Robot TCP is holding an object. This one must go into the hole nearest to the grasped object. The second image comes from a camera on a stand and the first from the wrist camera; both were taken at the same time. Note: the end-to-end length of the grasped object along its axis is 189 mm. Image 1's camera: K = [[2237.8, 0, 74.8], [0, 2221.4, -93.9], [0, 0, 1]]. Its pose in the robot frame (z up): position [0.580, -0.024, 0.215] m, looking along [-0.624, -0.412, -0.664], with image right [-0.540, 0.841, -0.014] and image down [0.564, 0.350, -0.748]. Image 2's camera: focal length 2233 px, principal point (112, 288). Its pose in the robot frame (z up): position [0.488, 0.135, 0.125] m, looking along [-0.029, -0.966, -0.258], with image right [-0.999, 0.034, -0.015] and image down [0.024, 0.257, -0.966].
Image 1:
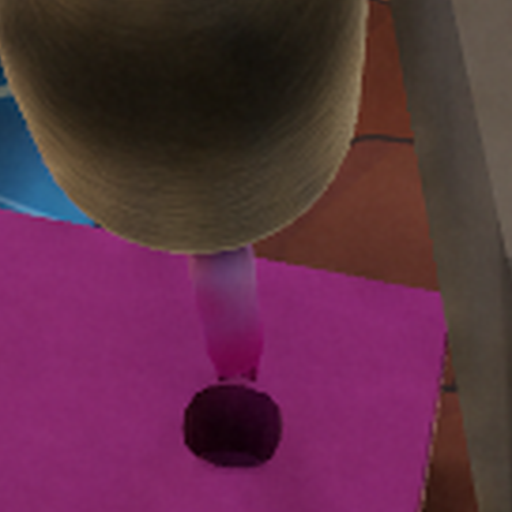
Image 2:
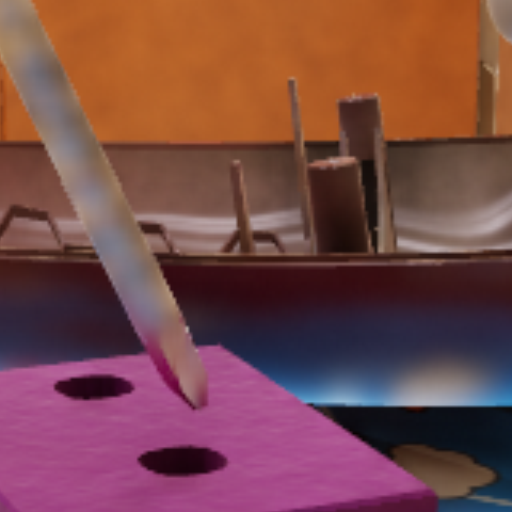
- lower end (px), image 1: (239, 372)
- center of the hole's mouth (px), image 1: (232, 425)
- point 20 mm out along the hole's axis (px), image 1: (240, 282)
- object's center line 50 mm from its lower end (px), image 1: (215, 218)
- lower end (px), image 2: (200, 408)
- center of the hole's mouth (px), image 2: (183, 460)
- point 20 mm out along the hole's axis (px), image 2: (181, 268)
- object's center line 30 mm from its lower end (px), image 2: (77, 155)
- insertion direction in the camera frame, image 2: [0.02, 0.97, 0.26]
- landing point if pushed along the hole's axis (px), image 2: (200, 458)
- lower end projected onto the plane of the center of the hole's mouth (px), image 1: (236, 408)

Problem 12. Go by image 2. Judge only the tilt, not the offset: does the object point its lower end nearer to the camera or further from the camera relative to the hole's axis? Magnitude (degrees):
further, 11°

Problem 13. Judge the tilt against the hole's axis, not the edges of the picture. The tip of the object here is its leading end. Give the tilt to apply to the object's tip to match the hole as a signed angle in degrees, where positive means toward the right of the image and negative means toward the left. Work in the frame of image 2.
-23°

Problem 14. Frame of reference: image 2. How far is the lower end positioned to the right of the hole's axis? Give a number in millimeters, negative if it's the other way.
2

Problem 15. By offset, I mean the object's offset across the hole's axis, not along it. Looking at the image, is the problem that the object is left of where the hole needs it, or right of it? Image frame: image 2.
It's right of it.

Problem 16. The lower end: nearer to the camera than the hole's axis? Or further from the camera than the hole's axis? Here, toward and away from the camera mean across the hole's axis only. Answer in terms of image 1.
further
